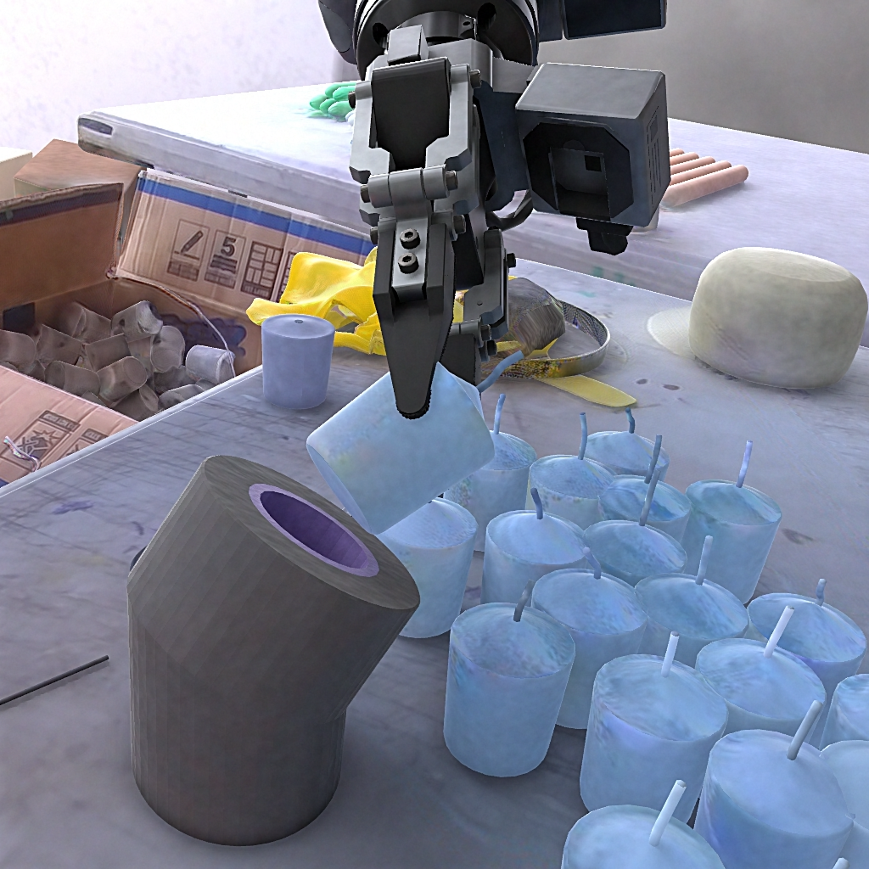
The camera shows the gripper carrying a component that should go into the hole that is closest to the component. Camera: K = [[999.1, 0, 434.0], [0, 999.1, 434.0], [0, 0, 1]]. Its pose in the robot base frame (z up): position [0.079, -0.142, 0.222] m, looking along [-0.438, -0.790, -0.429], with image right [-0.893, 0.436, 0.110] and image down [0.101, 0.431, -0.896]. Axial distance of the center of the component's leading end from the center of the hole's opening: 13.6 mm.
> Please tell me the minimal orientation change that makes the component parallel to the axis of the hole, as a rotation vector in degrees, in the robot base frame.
[-4, 28, -3]
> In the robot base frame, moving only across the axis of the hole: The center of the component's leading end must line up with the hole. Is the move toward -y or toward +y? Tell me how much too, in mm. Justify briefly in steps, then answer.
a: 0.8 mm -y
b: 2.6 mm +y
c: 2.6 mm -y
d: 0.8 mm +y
Move to the right ≈ 0.8 mm, along [-0.70, 0.57, -0.43]
Move further from the camera ≈ 1.5 mm, along [-0.48, -0.82, -0.30]
y: 0.8 × 0.57 + 1.5 × -0.82 = -0.8 mm
Answer: a
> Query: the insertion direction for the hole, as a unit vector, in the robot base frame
[0.53, 0.00, -0.85]
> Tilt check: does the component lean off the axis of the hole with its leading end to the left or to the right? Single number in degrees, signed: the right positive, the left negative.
-20
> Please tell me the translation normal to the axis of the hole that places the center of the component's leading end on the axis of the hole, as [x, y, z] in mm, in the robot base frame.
[-1.3, -0.8, -0.8]
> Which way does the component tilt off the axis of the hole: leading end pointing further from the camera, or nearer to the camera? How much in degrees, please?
nearer, 21°
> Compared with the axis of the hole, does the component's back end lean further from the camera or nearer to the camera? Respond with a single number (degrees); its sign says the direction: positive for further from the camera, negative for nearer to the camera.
21
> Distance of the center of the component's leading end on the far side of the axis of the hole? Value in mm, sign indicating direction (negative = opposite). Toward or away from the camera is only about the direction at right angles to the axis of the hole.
-1.5
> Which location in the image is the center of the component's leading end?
(338, 489)
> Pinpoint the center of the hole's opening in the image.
(315, 529)
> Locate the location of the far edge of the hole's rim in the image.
(324, 515)
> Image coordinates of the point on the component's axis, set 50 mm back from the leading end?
(480, 386)
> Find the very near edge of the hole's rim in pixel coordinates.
(304, 544)
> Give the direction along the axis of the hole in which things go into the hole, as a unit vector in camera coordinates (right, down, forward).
[-0.56, 0.81, 0.13]
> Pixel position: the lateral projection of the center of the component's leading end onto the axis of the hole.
(341, 489)
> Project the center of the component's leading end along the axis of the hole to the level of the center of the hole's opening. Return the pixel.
(311, 528)
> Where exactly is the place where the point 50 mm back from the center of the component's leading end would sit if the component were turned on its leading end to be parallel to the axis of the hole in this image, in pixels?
(441, 338)
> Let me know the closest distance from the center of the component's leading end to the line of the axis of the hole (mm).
1.7 mm
